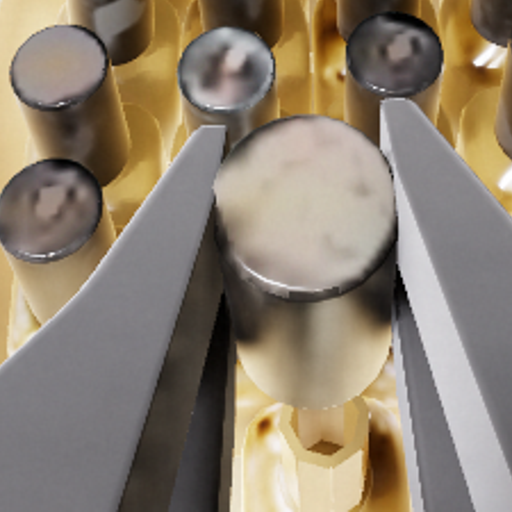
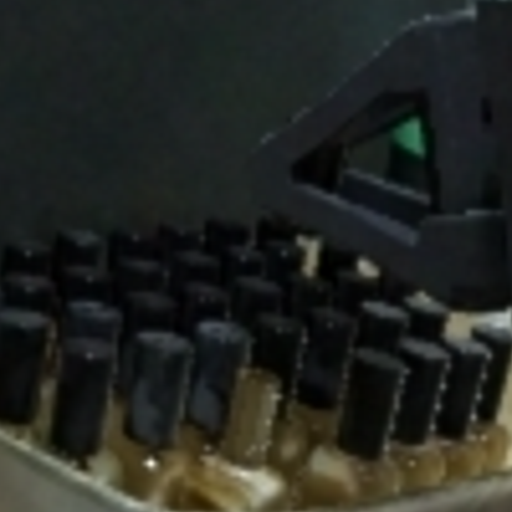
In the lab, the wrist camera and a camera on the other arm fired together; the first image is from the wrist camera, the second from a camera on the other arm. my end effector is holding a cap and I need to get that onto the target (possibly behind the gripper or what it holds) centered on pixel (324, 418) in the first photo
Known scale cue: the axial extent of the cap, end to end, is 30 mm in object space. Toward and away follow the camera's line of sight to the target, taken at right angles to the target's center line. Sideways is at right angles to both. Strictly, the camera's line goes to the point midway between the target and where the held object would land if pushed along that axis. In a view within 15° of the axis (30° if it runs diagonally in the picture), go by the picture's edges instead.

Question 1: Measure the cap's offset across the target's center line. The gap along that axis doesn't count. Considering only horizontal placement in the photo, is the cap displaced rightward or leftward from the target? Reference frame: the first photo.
It's displaced leftward.
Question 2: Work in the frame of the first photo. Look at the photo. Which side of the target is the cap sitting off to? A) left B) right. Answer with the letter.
A
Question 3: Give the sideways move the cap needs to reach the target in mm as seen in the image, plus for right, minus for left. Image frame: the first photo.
+1 mm
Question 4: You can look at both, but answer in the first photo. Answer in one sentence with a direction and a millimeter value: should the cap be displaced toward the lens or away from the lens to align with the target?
It should be displaced 4 mm away from the lens.
